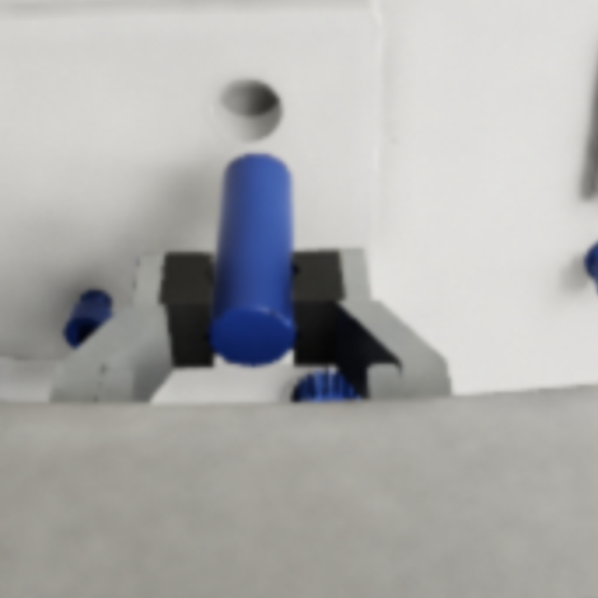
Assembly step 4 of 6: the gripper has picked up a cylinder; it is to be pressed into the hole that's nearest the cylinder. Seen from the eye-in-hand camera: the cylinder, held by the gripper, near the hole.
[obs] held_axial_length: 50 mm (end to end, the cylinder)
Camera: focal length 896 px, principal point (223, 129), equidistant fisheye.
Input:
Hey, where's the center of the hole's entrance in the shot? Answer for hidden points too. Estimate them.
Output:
(246, 111)
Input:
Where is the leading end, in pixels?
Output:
(257, 180)
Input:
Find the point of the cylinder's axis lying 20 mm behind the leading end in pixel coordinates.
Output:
(255, 236)
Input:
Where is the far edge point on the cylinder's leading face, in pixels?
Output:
(255, 208)
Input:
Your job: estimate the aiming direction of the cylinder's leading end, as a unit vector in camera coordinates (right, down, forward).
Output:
[0.05, -0.54, 0.84]
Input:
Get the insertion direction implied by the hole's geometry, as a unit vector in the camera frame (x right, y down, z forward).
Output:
[0.06, -0.45, 0.89]
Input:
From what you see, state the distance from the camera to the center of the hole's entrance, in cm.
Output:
21.5 cm
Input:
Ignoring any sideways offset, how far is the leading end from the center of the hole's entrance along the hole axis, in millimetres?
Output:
17 mm
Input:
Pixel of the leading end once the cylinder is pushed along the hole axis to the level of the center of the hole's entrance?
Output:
(258, 146)
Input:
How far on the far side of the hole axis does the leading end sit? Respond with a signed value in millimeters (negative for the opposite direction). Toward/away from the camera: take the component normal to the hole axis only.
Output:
9
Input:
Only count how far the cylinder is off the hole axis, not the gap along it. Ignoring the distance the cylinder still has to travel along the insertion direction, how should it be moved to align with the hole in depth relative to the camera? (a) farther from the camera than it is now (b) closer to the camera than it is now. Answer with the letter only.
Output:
b
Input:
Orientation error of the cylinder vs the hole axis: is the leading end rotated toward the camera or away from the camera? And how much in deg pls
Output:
6° toward
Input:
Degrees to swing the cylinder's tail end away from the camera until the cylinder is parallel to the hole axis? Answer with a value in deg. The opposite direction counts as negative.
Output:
-6
